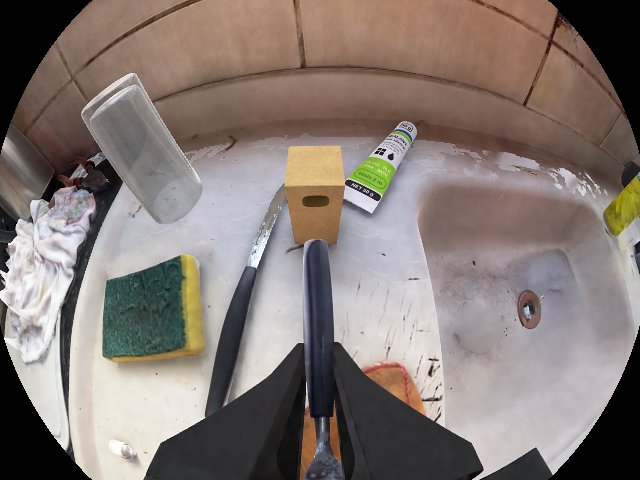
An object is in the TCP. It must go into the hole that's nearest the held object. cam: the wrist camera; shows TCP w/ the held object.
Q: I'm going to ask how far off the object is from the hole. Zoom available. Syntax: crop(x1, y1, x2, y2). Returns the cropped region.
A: crop(210, 120, 410, 320)
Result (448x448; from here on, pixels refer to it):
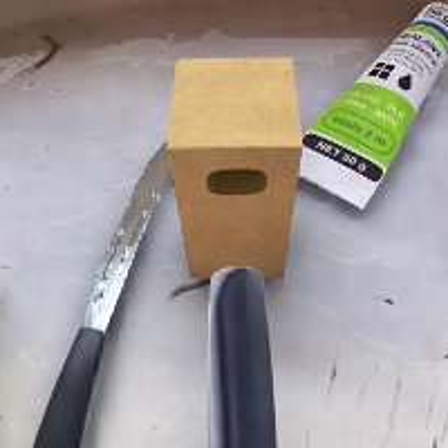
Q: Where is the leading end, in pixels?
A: x=236, y=270
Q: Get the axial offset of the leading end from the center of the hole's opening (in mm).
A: 25.0 mm
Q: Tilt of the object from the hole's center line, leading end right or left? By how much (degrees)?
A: left, 1°
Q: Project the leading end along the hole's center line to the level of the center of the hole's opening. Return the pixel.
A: x=235, y=186
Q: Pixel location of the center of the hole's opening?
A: x=236, y=182
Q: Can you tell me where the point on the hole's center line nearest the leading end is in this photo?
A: x=237, y=266
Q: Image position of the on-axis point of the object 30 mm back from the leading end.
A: x=240, y=393
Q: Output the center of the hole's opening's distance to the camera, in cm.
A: 13.3 cm
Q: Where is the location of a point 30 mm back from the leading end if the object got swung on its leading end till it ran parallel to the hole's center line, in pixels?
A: x=238, y=394
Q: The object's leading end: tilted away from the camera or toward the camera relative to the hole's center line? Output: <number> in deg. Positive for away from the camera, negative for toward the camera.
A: 1
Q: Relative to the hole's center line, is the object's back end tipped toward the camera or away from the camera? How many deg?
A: toward, 1°
